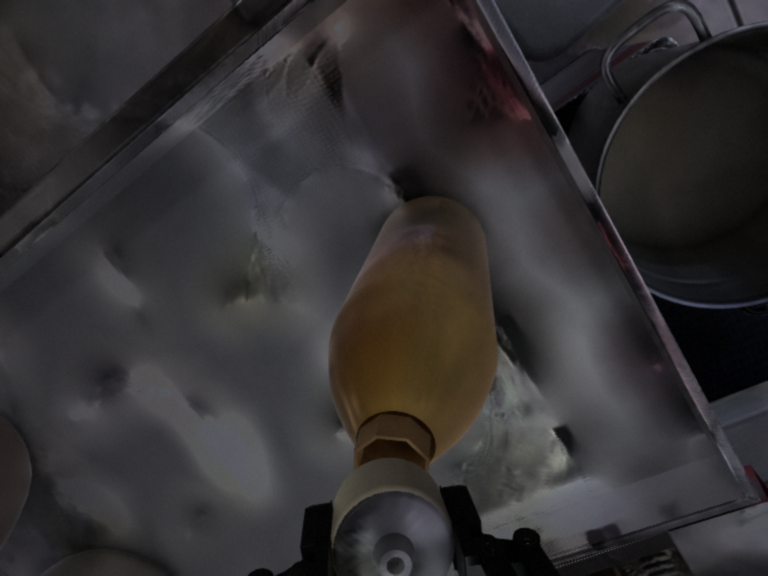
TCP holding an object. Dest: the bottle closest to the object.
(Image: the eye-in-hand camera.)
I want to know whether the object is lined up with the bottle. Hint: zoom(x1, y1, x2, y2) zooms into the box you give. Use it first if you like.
zoom(250, 306, 520, 576)
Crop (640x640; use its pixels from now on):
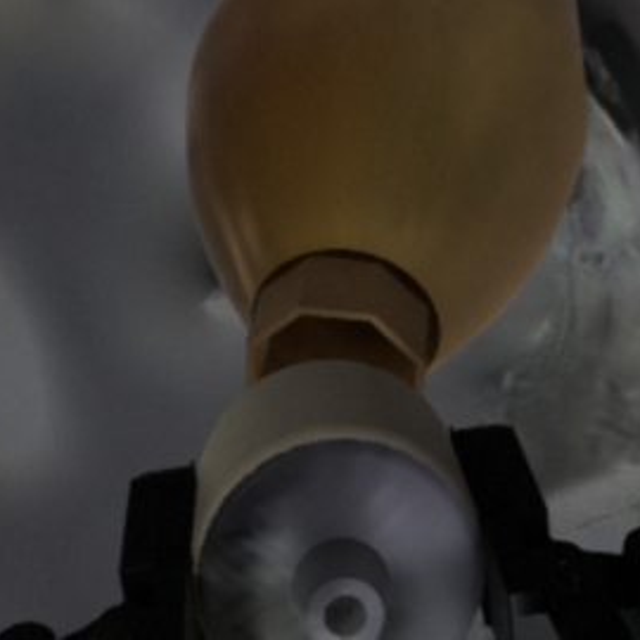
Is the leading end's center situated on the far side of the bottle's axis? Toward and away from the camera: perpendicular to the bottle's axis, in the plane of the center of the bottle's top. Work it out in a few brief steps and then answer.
Leading end at [328, 484], bottle at [334, 382]
Gap along the axis ≈ 26.5 mm
Pushed straight on, it lands at [349, 353]
Its miss has a component of 30.4 px towards the camera
Scale that way ≈ 4.76 px/mm
Offset = 30.4 / 4.76 = 6.4 mm
Answer: No
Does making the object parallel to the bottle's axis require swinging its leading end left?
No
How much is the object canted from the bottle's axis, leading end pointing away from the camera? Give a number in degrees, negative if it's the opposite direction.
+23
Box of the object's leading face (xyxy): [198, 356, 457, 611]
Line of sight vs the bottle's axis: 43°
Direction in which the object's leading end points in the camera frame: [-0.05, -0.03, 1.00]
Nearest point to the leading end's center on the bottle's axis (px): [311, 514]
